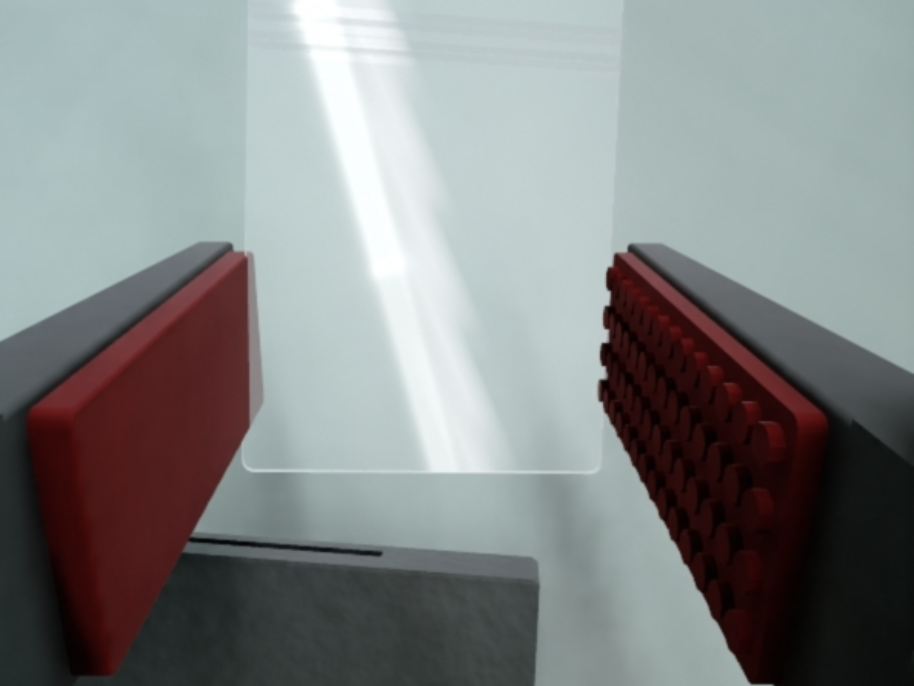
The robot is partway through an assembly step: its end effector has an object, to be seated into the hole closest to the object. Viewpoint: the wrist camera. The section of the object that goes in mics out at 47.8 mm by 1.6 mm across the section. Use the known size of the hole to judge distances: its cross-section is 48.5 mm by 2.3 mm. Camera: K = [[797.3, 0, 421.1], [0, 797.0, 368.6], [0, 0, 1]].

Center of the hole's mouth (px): [209, 541]
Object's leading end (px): [426, 471]
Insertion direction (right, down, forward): [-0.04, 1.00, 0.07]
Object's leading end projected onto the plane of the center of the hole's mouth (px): [422, 557]
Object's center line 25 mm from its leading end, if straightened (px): [433, 282]
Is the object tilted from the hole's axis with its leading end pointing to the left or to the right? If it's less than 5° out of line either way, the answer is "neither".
neither
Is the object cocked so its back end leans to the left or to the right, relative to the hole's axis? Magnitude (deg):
1° left
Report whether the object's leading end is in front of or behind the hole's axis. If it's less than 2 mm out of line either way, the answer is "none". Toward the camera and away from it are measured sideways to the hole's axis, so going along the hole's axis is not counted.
In front
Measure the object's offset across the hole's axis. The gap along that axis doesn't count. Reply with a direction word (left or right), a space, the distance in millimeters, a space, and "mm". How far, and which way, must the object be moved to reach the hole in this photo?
left 28.8 mm
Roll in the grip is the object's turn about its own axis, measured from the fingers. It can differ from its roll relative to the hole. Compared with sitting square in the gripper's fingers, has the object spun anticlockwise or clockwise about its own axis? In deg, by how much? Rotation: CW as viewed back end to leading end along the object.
8° anticlockwise
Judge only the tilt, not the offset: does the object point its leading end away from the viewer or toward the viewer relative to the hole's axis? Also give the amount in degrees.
0°
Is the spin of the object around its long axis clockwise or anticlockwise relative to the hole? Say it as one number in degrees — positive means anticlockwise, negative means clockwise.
14
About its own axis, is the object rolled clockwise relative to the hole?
No
